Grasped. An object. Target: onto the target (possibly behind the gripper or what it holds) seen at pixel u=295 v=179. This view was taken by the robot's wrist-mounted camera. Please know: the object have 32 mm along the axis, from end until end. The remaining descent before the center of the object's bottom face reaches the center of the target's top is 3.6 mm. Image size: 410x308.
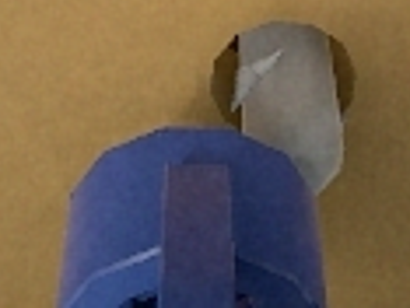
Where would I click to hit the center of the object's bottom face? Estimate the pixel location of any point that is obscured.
(193, 213)
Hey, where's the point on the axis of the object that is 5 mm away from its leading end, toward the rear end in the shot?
(192, 264)
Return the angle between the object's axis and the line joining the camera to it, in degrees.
49.4°
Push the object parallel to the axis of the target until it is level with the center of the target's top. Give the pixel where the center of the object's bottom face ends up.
(193, 183)
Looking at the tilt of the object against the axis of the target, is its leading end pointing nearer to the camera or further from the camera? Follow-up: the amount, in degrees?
Nearer, 5.2°
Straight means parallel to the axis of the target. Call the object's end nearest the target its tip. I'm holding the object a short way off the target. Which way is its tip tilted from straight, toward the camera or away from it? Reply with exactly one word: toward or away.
toward
